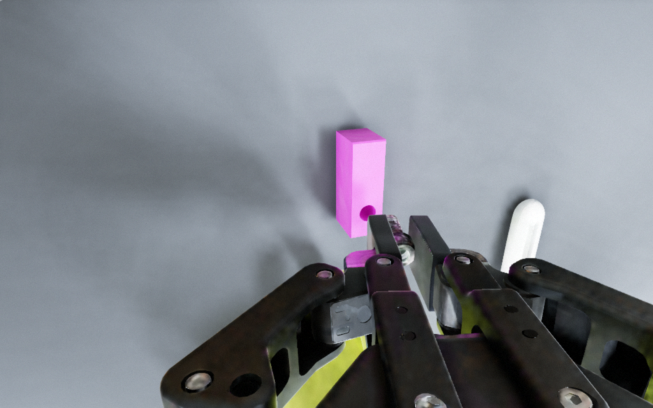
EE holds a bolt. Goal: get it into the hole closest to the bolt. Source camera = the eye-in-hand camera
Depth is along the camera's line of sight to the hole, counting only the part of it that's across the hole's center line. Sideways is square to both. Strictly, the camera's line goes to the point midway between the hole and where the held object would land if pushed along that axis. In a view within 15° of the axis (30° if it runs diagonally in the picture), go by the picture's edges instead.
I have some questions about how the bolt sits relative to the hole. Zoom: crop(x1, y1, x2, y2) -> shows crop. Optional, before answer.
crop(340, 160, 440, 260)
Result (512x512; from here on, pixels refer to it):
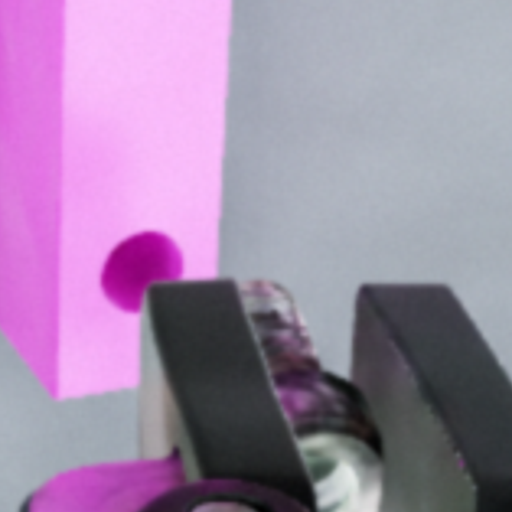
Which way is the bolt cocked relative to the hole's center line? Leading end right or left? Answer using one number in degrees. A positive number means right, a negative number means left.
15
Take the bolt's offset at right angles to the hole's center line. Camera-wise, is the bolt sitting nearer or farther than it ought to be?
nearer
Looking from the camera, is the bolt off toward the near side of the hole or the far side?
Near side
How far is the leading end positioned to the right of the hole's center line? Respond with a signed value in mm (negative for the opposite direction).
4
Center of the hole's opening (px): (142, 272)
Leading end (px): (253, 317)
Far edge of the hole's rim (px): (168, 298)
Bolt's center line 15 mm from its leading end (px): (289, 419)
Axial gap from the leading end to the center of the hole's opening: 19 mm
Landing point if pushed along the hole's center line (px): (167, 232)
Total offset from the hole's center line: 5 mm
